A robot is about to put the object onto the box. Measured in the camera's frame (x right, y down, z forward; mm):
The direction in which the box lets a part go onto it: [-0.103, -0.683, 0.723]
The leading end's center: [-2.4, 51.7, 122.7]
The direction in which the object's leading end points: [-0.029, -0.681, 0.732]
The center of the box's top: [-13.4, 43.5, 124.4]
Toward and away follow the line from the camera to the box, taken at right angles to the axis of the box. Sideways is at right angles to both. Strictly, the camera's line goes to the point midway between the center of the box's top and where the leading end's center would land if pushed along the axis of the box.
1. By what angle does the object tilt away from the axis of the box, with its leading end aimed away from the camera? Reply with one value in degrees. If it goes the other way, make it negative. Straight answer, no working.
0

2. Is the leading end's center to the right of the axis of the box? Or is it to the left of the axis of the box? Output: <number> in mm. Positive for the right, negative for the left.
10.3

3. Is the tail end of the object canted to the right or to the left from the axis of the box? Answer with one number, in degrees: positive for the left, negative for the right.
4

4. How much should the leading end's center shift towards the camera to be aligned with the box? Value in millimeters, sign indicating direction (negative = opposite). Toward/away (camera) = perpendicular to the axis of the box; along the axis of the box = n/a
4.7
